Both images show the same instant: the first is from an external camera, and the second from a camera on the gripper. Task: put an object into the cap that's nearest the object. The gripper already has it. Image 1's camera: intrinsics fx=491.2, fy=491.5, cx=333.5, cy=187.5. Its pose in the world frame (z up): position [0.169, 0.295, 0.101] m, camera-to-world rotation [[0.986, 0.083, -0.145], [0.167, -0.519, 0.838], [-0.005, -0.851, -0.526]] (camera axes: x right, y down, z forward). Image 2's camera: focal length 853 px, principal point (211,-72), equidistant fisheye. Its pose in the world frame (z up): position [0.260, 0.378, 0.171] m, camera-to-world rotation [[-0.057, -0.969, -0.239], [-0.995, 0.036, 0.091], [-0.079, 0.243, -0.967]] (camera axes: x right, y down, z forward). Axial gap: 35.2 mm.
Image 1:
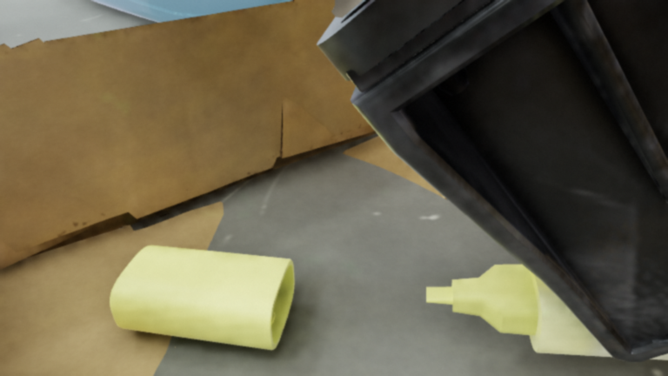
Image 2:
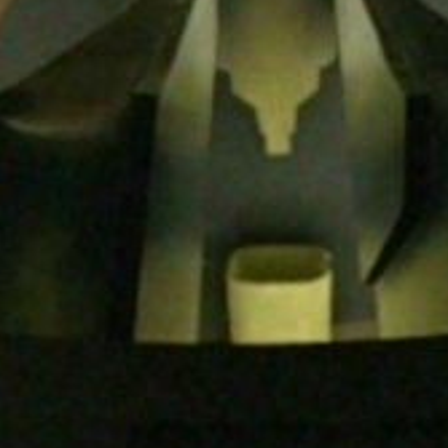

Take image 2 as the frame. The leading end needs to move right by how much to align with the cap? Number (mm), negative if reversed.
-0.5
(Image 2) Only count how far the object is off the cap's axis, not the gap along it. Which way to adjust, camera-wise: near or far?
Far.
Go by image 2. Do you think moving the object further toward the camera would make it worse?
Yes
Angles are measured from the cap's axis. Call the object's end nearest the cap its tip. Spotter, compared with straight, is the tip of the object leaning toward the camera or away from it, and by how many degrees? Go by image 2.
Away from the camera, 5°
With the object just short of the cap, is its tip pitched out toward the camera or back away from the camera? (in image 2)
Back away from the camera
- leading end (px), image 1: (426,294)
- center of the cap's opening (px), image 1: (283,302)
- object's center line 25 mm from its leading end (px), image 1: (539,298)
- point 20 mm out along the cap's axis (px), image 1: (361,312)
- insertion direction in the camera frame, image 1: [-0.99, -0.08, 0.14]
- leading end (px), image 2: (278,151)
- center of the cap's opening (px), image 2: (279,263)
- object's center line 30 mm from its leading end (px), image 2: (272,19)
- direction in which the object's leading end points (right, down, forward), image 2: [0.07, 0.94, 0.33]
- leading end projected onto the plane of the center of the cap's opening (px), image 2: (281,287)
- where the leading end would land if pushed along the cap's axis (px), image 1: (280,278)
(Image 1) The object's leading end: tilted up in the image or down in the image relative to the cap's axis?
down
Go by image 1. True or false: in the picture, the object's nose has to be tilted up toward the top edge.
True
